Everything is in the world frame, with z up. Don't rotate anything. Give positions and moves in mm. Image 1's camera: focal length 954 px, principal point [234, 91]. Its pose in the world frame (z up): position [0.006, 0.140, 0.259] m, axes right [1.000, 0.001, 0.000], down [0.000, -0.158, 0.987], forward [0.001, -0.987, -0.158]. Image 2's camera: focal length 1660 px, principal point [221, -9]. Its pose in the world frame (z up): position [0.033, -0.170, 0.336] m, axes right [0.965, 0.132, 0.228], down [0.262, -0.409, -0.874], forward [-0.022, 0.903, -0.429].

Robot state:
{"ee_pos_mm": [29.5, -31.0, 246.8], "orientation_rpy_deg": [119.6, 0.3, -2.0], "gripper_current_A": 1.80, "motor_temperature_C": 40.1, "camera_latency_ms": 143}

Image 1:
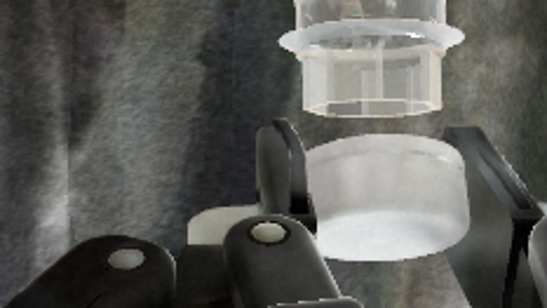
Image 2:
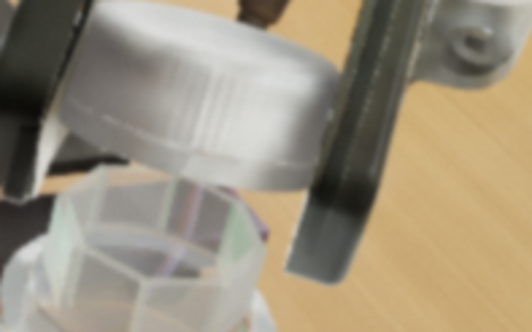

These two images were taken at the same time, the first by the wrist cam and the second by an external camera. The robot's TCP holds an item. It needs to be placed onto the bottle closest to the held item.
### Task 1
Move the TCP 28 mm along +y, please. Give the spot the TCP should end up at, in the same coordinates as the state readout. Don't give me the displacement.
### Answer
[29.5, -3.0, 246.8]
